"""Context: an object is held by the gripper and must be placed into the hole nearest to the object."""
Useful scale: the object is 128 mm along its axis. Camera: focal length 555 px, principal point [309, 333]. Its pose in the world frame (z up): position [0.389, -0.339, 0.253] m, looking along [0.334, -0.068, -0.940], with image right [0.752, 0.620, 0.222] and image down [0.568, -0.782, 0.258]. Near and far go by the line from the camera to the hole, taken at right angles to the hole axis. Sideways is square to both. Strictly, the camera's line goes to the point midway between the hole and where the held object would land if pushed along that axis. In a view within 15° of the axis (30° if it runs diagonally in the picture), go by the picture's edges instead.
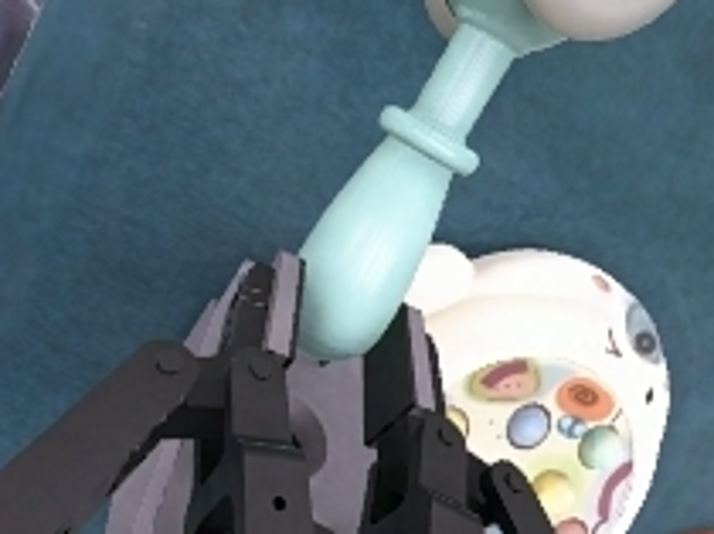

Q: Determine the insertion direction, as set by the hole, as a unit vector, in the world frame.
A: [0.19, -0.81, -0.55]

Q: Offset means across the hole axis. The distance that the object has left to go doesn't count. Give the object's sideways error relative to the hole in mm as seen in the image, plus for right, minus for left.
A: -10.5 mm

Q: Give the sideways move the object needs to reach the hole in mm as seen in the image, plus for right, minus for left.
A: +10.5 mm

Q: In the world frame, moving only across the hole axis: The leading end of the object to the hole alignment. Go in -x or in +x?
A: +x

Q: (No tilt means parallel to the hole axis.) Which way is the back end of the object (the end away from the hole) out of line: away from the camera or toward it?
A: Away from the camera
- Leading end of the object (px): [307, 352]
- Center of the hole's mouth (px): [281, 432]
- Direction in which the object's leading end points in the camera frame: [-0.47, 0.81, 0.36]
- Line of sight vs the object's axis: 66.8°
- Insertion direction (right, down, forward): [-0.49, 0.60, 0.64]
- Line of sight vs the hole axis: 40.9°
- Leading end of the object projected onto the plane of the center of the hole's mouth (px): [258, 411]
